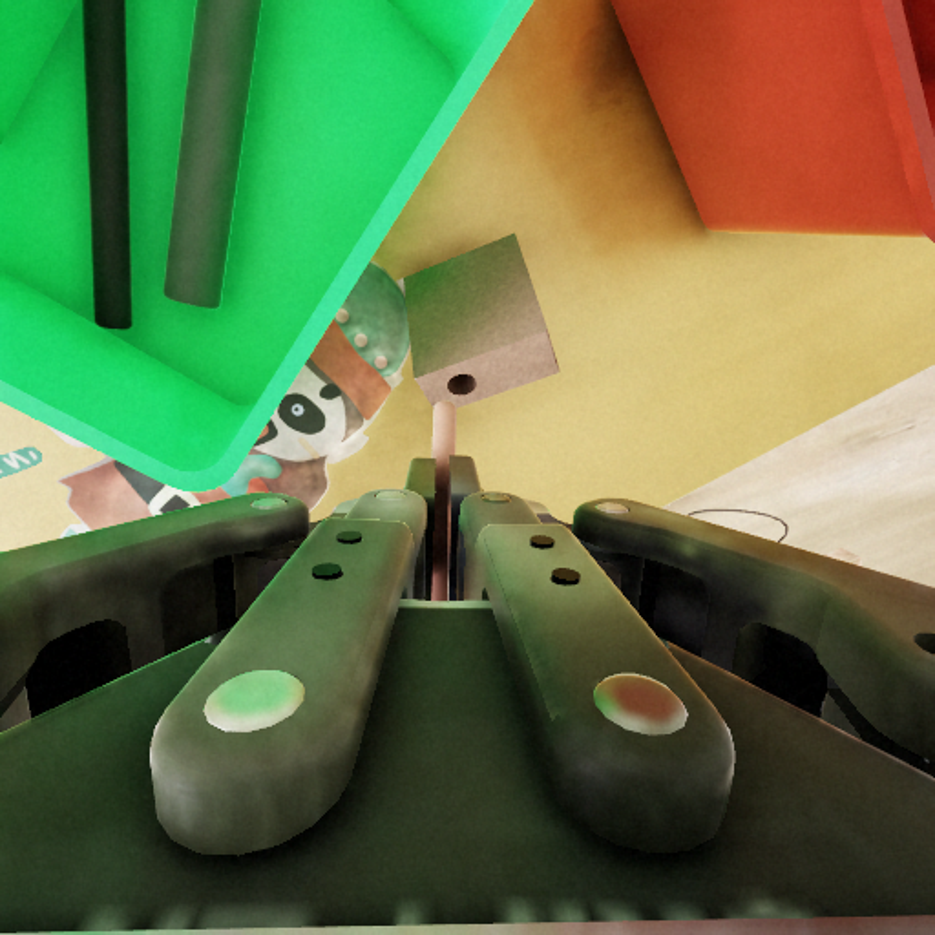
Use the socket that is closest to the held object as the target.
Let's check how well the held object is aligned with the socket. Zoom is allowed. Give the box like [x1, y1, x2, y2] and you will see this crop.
[350, 330, 540, 520]
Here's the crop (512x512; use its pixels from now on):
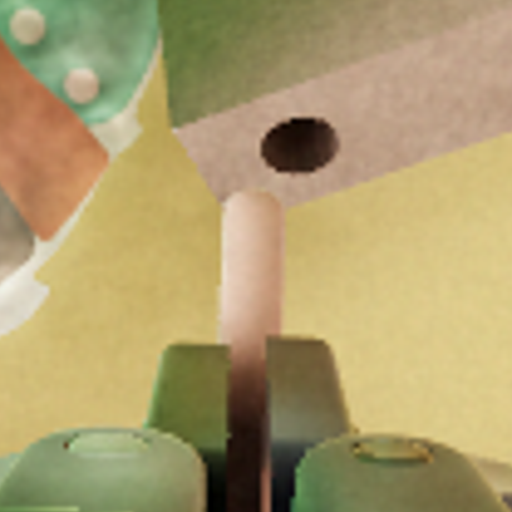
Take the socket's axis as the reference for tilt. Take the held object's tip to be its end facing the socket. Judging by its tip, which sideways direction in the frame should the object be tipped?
Left
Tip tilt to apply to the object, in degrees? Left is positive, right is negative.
+9.2°
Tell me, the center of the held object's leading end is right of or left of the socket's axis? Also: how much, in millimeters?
5.1 mm left
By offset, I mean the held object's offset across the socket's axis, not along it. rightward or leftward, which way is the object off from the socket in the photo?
leftward
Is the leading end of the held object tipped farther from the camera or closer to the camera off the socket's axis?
Closer
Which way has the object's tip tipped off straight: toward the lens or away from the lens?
Toward the lens, by 11.9°.
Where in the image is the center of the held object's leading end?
(255, 196)
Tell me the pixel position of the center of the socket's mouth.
(300, 146)
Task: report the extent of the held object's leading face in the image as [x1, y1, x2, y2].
[225, 180, 285, 211]
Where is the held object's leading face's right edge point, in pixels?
(286, 195)
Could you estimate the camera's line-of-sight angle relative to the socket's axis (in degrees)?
45.2
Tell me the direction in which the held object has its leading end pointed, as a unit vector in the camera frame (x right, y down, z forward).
[0.01, -0.91, 0.41]
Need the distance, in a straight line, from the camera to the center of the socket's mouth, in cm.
14.6 cm
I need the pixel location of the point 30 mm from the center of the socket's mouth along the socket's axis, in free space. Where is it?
(343, 390)
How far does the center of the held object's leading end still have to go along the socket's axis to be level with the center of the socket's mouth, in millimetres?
6.0 mm
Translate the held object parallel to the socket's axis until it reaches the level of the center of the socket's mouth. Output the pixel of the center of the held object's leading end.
(249, 152)
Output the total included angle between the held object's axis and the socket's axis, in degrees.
15.0
